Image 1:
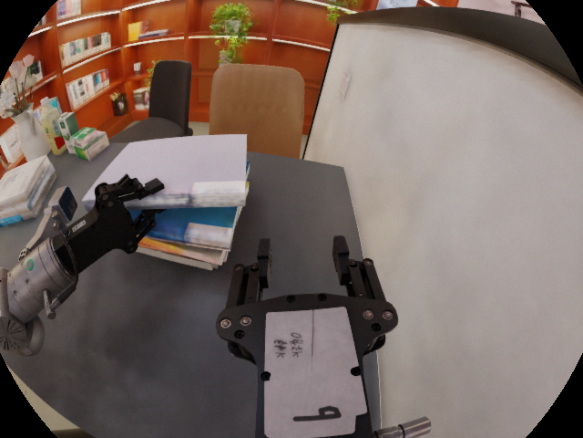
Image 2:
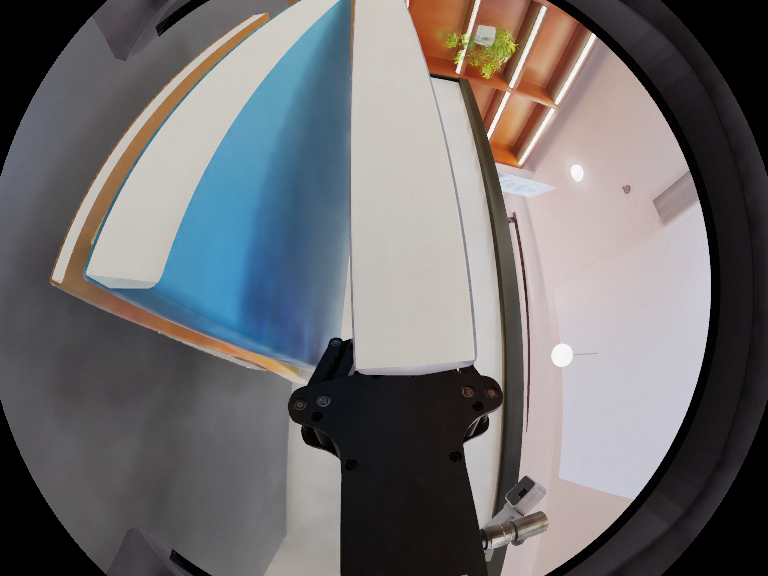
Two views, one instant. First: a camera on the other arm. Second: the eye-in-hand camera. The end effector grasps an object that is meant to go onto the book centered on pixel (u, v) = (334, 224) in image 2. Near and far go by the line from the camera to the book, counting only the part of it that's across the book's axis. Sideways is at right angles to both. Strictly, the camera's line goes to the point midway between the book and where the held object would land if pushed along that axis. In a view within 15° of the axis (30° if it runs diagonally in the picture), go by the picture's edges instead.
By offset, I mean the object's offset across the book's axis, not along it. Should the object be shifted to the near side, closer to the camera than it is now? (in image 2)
Yes
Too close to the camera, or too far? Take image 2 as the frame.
Too far.
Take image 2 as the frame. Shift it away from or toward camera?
Toward
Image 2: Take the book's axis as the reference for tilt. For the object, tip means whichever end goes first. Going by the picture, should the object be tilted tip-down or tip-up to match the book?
tip-up
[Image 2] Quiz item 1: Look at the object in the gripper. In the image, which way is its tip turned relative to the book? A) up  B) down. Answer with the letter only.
B
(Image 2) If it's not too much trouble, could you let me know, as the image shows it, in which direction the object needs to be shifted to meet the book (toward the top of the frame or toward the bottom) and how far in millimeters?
Toward the bottom of the frame, 8.3 mm
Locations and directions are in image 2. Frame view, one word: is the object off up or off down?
up
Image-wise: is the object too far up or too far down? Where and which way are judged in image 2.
Too far up
